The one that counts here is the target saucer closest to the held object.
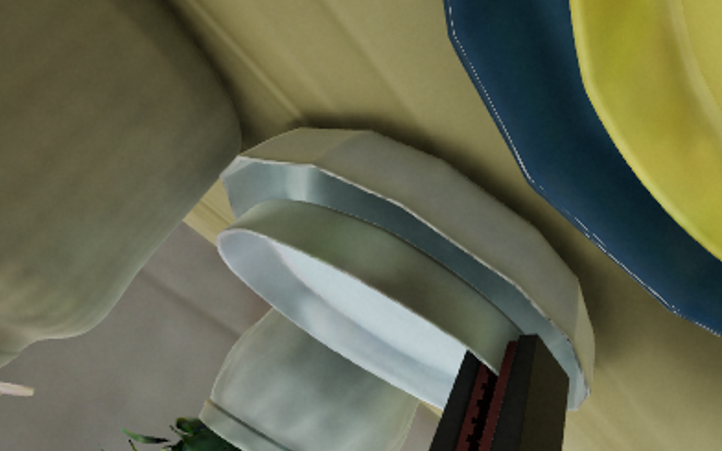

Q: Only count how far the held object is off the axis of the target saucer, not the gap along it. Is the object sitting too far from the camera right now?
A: No
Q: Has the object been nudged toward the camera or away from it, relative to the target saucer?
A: Toward it
